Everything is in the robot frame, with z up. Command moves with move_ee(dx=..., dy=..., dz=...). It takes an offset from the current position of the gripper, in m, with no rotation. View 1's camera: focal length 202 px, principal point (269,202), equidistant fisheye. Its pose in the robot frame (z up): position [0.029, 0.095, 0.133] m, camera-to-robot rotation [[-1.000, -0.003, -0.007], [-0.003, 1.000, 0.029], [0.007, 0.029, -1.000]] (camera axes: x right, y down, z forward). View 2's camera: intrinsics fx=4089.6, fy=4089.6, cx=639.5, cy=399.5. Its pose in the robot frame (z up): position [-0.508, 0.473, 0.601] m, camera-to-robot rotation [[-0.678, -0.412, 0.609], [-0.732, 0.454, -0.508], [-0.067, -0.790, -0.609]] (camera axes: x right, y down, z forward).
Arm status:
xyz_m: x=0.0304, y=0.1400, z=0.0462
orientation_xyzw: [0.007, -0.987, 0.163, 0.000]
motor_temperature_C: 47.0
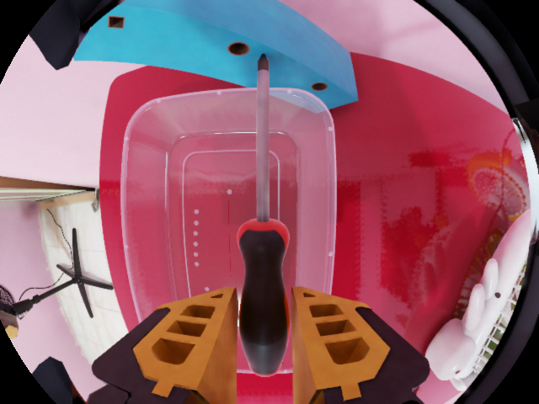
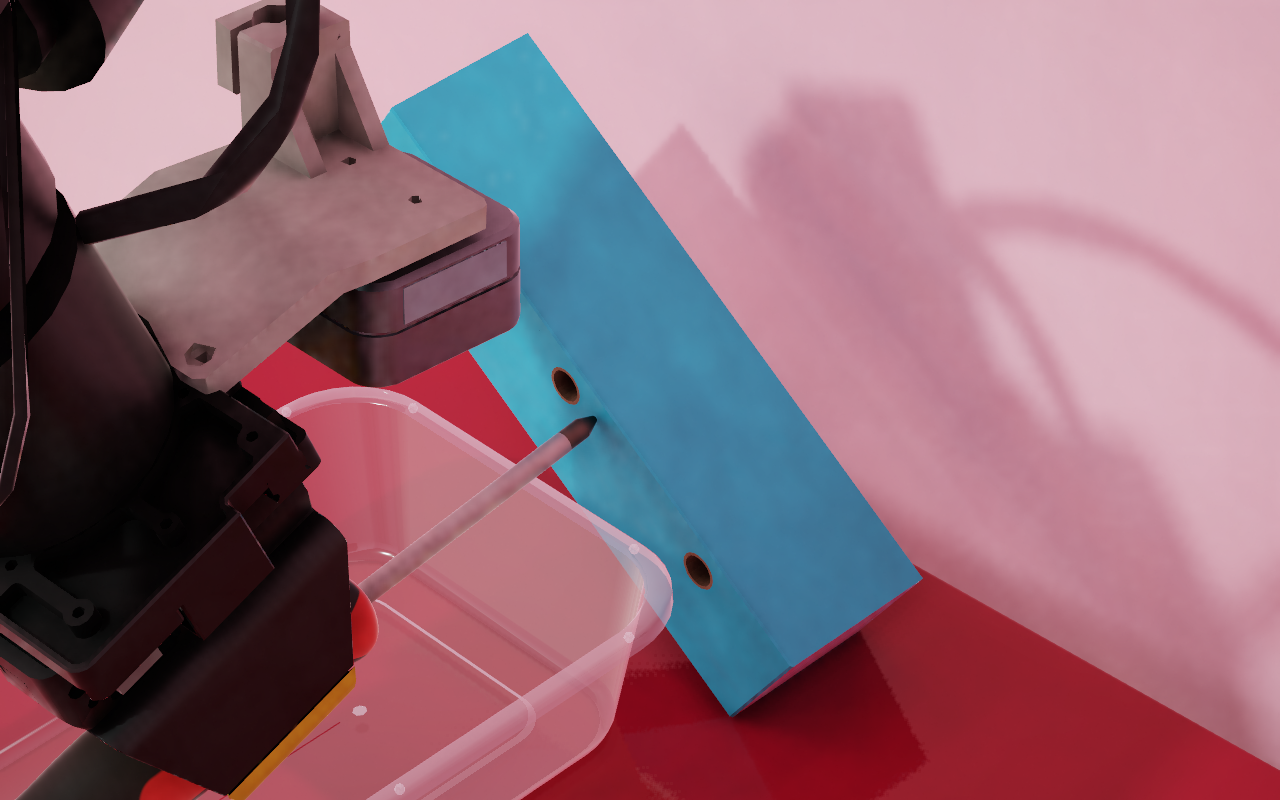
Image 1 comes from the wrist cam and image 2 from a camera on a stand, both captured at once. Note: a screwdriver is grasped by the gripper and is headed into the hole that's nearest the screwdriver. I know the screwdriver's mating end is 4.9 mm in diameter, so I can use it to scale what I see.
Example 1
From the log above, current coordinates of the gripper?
x=0.0304, y=0.1400, z=0.0462
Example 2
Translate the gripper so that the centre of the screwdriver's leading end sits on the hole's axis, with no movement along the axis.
move_ee(dx=0.0098, dy=0.0000, dz=0.0032)
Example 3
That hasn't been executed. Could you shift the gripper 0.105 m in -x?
move_ee(dx=-0.1050, dy=0.0000, dz=0.0000)
